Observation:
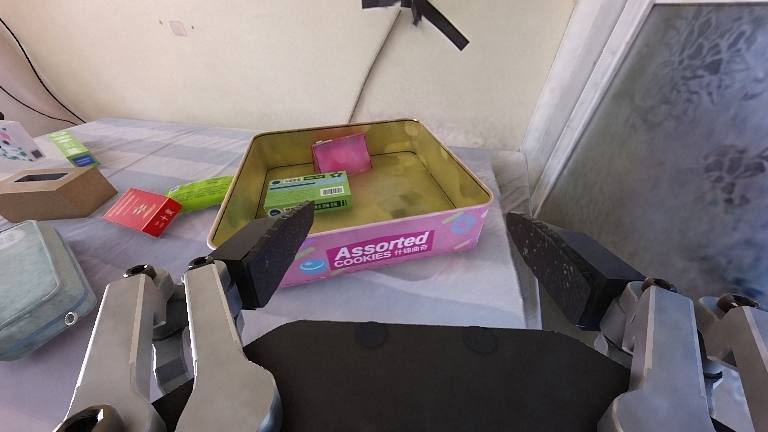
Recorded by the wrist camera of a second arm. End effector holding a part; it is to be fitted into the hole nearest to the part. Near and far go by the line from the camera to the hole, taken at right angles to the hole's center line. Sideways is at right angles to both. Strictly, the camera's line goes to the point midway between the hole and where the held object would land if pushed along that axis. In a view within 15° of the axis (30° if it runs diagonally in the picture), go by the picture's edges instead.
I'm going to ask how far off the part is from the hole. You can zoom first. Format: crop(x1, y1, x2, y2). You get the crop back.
crop(0, 100, 130, 230)
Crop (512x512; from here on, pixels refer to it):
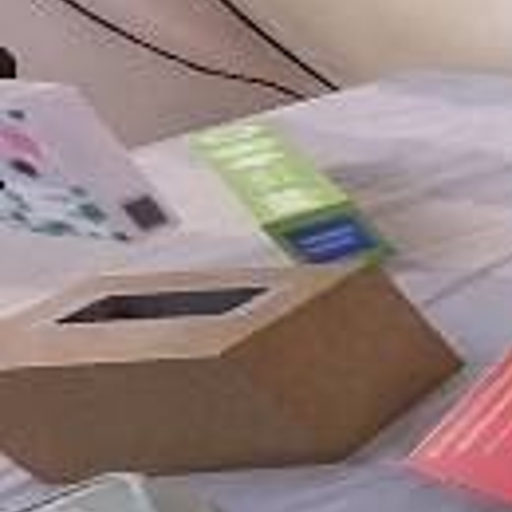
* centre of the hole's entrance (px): [164, 305]
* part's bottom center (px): [73, 226]
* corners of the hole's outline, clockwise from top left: [47, 325], [105, 295], [275, 286], [225, 314]
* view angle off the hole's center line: 73°
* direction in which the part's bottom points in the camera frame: [-0.14, 0.76, 0.63]
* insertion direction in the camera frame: [0.02, 0.76, 0.65]
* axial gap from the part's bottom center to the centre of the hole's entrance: 31.1 mm
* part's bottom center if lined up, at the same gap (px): [80, 228]
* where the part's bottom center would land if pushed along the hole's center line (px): [157, 303]

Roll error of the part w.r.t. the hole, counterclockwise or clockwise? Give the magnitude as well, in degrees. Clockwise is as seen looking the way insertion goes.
clockwise, 5°

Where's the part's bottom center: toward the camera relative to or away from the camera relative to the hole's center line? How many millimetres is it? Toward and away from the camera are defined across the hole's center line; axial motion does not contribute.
Unclear from this view: somewhere between 4.0 mm toward and 12.0 mm away. I'd look again from closer, or from another side.

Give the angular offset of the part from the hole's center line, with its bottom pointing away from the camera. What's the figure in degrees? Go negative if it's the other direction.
+7
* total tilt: 9°
